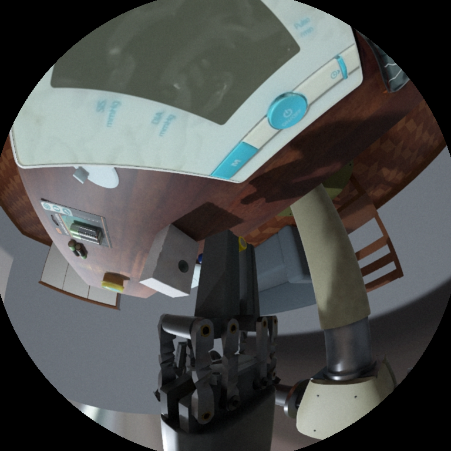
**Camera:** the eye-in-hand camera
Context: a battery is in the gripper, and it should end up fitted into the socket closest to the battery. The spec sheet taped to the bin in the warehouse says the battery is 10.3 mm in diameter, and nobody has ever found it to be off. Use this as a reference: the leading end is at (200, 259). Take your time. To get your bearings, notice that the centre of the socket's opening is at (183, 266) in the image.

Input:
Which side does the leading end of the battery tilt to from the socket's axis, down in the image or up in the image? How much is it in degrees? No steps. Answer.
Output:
Down, 1°
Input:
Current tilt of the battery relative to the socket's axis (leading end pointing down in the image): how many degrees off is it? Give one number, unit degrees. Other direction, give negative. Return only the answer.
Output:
+1
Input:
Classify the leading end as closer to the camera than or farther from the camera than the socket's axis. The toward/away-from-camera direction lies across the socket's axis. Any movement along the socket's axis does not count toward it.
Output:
Closer
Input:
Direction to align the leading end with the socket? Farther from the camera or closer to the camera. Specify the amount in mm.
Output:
Farther, 9.4 mm
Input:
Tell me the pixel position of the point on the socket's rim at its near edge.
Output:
(179, 267)
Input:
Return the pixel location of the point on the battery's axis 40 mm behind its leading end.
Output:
(238, 244)
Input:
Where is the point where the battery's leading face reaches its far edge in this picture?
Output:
(204, 258)
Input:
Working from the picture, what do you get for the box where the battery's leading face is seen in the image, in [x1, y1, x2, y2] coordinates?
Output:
[196, 254, 204, 265]
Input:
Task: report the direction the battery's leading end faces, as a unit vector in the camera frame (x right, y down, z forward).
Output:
[-0.78, 0.40, 0.49]
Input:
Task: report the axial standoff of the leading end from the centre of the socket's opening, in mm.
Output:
36.3 mm
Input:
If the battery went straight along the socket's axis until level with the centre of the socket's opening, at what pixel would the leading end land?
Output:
(177, 268)
